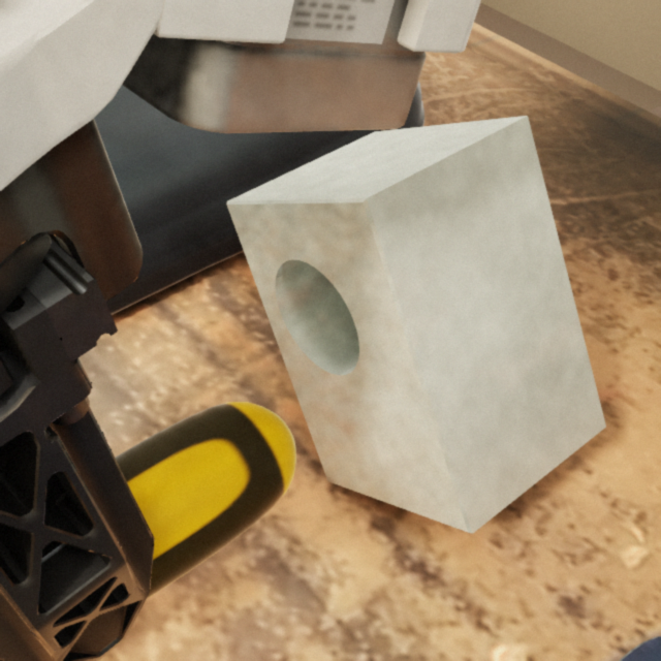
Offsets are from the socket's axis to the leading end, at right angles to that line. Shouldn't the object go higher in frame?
Yes
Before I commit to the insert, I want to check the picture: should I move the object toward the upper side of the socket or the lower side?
Move it toward the upper side in the picture.
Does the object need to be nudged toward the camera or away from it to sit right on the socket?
Toward it
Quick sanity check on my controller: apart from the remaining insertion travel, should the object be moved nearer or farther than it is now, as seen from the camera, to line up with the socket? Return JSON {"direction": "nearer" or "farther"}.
{"direction": "nearer"}
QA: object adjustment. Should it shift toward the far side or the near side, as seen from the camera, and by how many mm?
Near side, 8.9 mm
